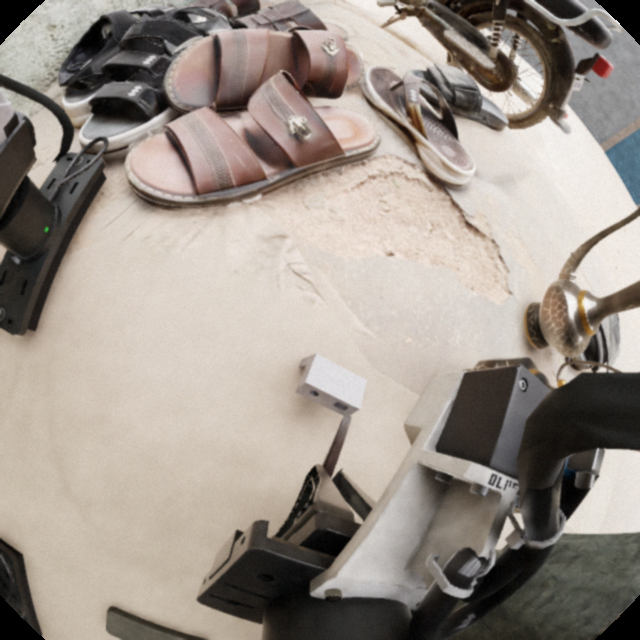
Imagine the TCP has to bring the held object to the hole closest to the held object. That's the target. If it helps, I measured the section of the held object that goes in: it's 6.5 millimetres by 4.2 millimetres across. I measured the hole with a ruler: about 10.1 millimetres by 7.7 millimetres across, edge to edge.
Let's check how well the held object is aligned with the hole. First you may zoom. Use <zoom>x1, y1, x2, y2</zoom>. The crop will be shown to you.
<zoom>300, 370, 400, 470</zoom>
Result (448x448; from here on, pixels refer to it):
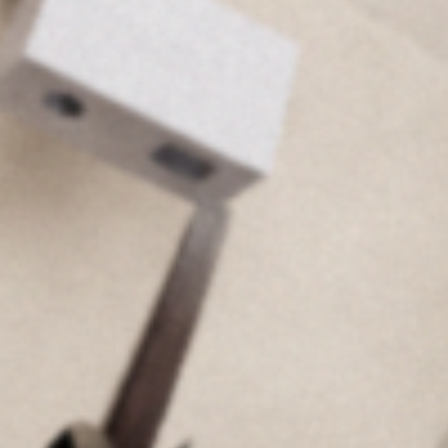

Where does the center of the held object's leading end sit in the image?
(216, 202)

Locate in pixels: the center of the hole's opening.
(182, 163)

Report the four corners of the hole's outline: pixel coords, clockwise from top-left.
(144, 158), (167, 141), (221, 167), (197, 183)

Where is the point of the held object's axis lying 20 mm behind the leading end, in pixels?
(172, 320)

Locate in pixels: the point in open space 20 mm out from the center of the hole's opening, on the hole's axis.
(151, 272)

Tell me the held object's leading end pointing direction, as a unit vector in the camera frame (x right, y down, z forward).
[0.37, -0.78, 0.51]

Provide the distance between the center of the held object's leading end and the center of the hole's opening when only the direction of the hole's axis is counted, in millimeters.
6.4

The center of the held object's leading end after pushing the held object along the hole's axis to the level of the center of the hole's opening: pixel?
(225, 168)

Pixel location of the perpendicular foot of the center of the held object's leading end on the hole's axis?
(173, 196)

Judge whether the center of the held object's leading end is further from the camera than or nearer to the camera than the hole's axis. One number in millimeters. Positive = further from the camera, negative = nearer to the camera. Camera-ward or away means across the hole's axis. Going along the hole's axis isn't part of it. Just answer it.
-1.8

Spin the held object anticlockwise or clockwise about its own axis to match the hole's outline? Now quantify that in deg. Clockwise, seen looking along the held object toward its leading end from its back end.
Can't tell exactly from this view: somewhere between 47 degrees clockwise and 3 degrees anticlockwise. I'd look again from closer, or from another side.

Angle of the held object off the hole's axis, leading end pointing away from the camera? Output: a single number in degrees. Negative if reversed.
-13

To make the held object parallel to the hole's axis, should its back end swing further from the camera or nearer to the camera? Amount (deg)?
13 degrees nearer

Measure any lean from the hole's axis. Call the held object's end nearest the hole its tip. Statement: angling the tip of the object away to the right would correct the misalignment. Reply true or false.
false

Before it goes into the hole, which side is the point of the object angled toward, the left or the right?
It's angled toward the right.

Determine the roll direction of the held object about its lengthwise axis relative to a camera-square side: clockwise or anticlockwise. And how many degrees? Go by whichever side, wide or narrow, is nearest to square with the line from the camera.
Can't tell exactly from this view: somewhere between 58 degrees clockwise and 7 degrees clockwise. A closer look or another angle would help.
